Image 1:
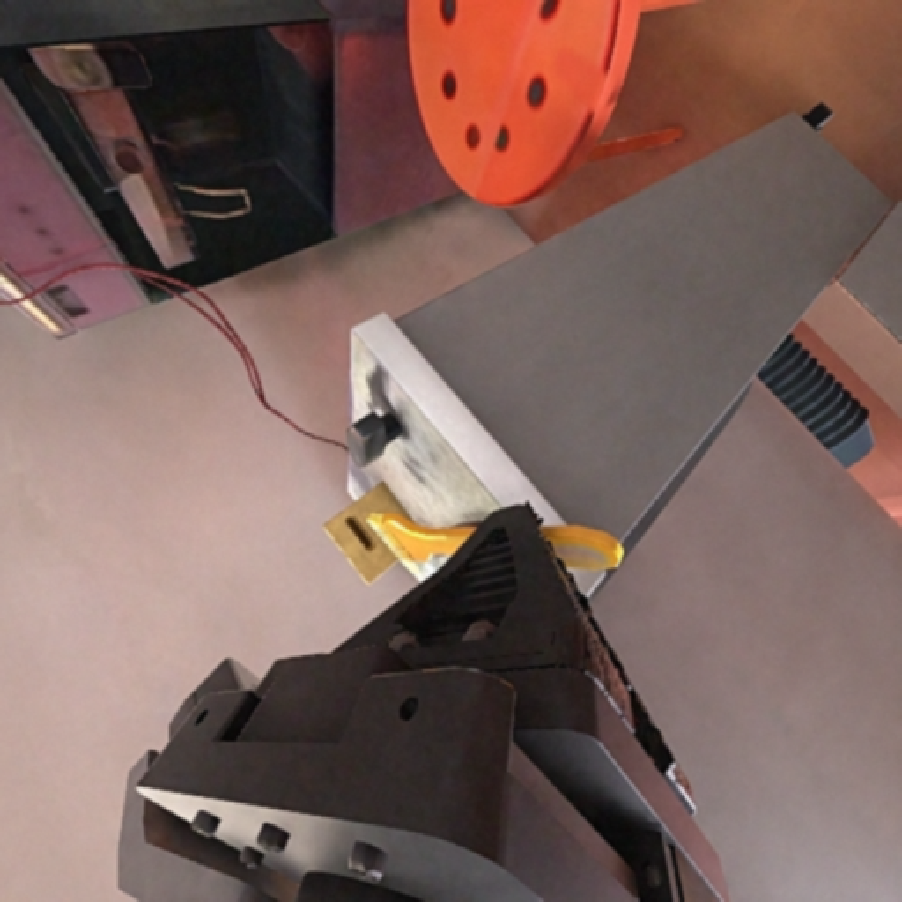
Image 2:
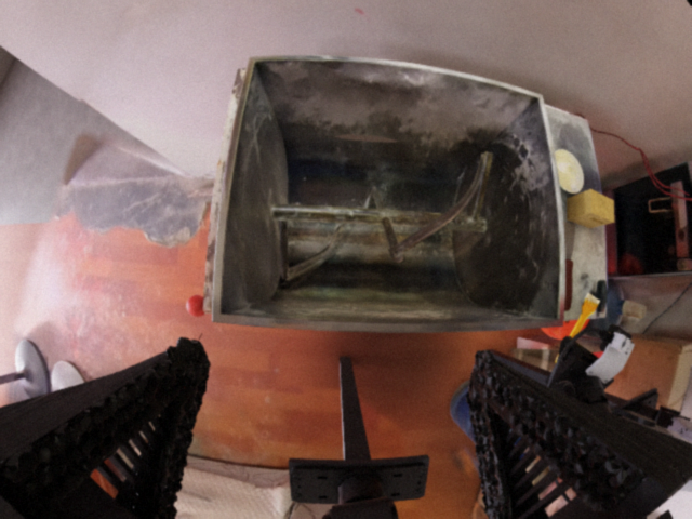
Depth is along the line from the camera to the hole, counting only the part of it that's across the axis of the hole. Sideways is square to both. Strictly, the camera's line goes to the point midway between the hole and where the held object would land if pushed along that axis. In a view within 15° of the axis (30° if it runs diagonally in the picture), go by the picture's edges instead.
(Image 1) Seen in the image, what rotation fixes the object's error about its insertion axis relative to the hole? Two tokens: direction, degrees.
clockwise 6.2
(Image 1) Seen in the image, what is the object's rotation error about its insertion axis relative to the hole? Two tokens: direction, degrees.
anticlockwise 6.2
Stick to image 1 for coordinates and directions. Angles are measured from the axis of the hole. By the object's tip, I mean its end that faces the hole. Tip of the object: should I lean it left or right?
Right.
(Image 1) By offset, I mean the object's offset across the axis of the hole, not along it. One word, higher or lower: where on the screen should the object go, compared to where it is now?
higher
